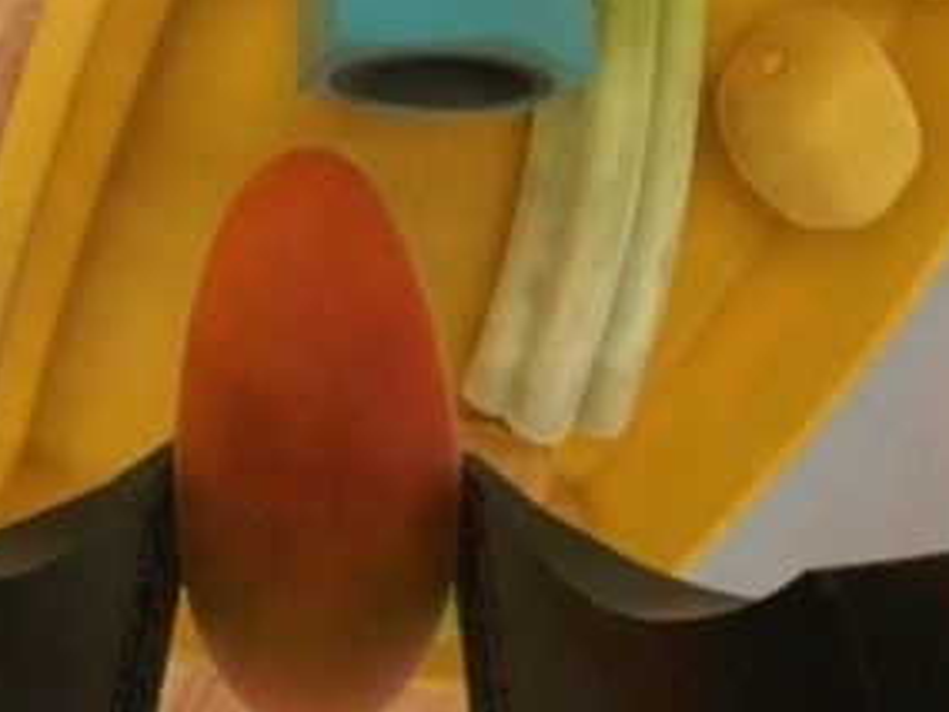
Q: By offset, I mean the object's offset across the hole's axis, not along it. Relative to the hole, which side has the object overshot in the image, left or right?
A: Left
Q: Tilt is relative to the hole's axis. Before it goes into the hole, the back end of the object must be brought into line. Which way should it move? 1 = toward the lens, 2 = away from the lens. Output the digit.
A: 1
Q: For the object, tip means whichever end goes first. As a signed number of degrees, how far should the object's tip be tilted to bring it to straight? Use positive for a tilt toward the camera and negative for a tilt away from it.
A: -3°
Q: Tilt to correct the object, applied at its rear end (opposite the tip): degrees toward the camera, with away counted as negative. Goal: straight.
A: 3°
